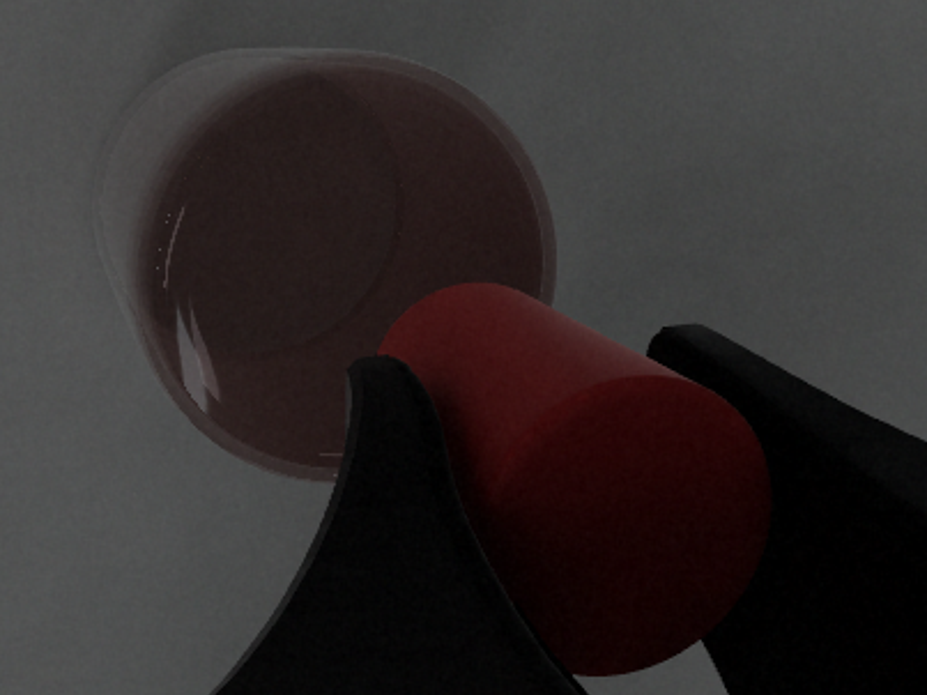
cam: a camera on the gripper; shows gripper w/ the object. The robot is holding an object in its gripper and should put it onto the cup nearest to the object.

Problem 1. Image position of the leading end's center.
(472, 385)

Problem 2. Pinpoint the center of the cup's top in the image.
(364, 282)

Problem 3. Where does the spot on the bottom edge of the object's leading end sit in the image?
(468, 484)

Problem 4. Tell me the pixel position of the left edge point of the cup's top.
(152, 289)

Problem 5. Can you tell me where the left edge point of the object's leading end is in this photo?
(368, 389)

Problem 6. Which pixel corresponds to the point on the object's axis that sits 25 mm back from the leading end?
(524, 434)

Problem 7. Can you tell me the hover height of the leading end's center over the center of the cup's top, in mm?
3.4

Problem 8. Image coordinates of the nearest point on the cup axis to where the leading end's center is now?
(371, 287)

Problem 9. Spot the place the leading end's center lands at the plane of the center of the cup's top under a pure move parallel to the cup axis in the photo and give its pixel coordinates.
(463, 378)

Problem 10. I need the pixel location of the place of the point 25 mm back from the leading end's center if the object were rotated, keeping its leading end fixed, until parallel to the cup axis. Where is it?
(548, 440)

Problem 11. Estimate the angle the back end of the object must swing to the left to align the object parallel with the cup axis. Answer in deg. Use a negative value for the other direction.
-7

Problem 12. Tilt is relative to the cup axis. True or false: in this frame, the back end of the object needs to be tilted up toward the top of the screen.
False

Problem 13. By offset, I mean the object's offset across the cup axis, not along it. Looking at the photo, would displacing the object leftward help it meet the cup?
Yes

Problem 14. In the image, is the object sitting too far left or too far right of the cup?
Right

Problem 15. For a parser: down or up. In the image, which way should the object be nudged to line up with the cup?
up

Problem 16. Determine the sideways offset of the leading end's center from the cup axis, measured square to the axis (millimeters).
19.8

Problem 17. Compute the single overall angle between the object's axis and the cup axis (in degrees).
7
